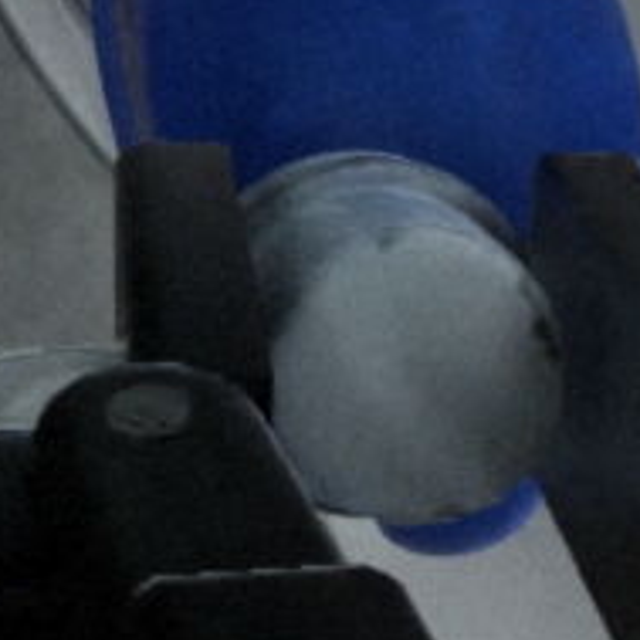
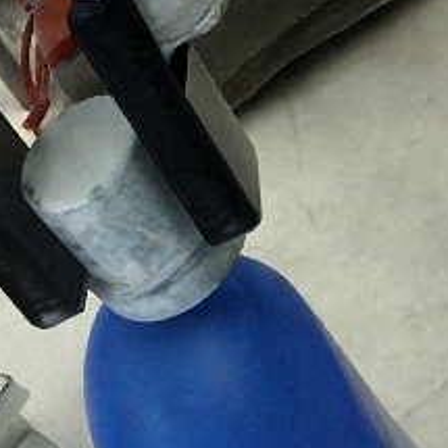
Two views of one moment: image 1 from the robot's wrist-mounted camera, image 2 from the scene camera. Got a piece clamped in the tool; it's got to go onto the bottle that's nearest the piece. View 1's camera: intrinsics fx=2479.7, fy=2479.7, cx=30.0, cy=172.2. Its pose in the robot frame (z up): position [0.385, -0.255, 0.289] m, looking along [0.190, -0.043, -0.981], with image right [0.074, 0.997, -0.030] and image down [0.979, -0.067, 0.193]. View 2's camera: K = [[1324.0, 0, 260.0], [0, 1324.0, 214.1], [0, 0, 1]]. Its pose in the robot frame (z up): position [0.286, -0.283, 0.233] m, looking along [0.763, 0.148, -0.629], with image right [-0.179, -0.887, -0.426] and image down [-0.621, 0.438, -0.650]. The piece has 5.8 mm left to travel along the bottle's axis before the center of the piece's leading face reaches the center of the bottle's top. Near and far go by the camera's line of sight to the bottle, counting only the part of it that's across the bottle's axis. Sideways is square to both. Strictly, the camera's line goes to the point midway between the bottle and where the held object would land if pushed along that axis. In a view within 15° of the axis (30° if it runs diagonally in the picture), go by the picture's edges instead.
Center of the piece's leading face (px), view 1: [351, 325]
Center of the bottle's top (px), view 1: [445, 265]
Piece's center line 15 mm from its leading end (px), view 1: [391, 355]
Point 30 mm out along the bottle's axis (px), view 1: [510, 376]
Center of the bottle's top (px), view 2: [148, 304]
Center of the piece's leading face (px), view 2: [173, 246]
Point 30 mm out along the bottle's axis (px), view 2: [39, 167]
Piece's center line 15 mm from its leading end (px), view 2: [116, 189]
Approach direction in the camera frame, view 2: [0.43, 0.65, 0.63]
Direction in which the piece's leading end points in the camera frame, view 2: [0.48, 0.53, 0.70]
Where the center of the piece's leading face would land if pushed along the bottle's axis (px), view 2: [191, 270]
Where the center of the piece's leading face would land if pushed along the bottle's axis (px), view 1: [343, 305]

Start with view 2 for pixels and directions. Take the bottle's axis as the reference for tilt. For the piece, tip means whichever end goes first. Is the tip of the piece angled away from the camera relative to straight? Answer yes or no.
yes

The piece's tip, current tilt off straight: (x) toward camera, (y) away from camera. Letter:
y

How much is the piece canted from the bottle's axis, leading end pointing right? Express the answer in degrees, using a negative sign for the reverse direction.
7

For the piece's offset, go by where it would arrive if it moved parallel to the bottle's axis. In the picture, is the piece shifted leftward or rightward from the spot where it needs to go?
It's shifted rightward.
